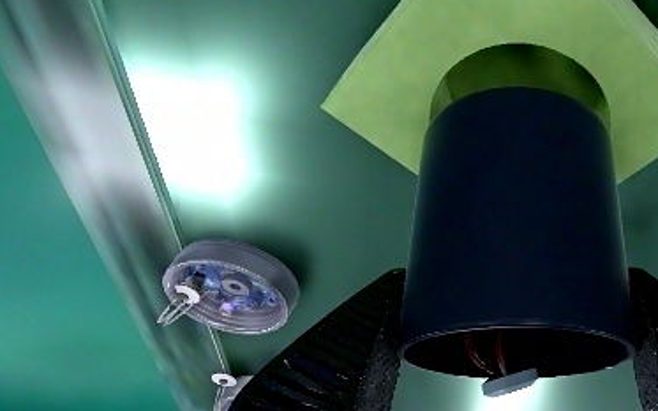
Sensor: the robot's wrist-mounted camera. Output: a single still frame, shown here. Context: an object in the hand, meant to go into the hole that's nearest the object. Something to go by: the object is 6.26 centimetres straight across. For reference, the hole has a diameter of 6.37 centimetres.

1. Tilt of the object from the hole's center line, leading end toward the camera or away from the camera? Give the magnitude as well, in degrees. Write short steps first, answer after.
If it were straight, the object would be seen about 35° from end-on
It's seen about 54° from end-on
Its tail end leans 54 - 35 = 19° away from the camera, so its leading end points toward the camera
So: 19 deg toward
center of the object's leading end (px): (517, 147)
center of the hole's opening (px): (520, 129)
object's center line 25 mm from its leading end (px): (517, 212)
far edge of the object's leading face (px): (511, 193)
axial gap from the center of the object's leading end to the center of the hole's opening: 10.2 mm
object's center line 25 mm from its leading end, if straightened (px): (513, 195)
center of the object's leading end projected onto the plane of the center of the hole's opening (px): (519, 131)
